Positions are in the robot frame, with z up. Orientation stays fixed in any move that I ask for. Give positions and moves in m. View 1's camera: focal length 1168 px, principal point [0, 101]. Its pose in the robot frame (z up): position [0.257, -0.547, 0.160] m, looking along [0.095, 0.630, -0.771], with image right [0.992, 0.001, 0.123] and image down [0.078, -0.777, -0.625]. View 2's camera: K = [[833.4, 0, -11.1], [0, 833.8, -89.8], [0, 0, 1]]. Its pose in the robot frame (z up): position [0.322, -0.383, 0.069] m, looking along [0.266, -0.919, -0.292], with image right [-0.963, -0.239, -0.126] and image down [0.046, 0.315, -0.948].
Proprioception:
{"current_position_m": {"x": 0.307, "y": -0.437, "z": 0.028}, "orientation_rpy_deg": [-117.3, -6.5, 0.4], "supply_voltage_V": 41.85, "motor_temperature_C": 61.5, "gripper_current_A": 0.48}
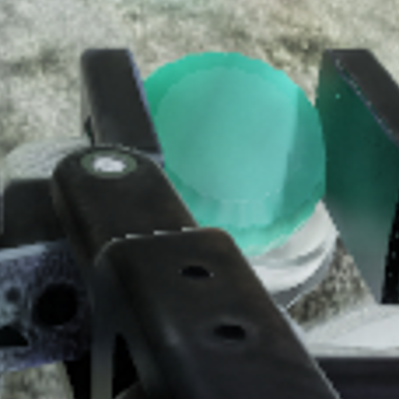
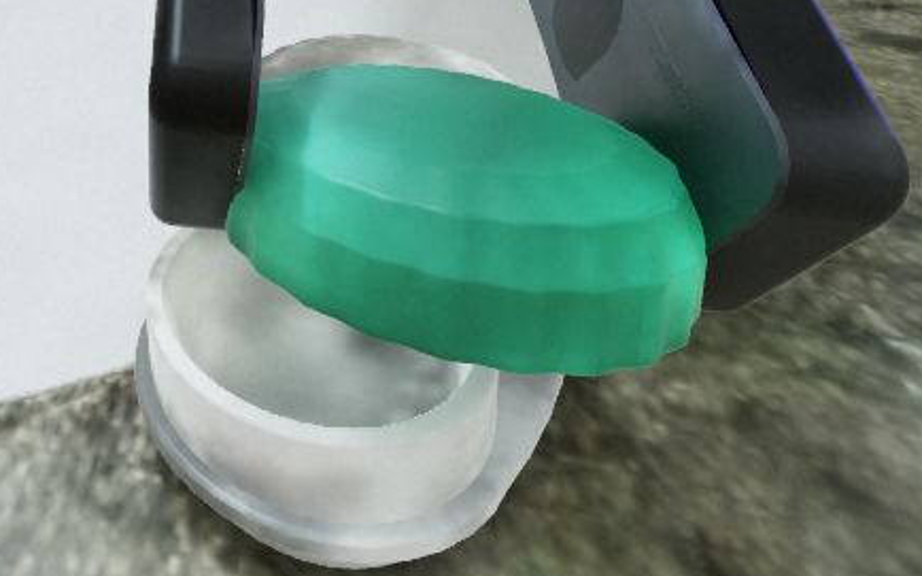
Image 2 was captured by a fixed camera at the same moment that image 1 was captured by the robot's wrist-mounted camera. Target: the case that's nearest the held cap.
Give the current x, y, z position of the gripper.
{"x": 0.307, "y": -0.437, "z": 0.028}
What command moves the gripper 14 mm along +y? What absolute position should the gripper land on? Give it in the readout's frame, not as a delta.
{"x": 0.307, "y": -0.423, "z": 0.028}
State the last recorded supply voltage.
41.85 V
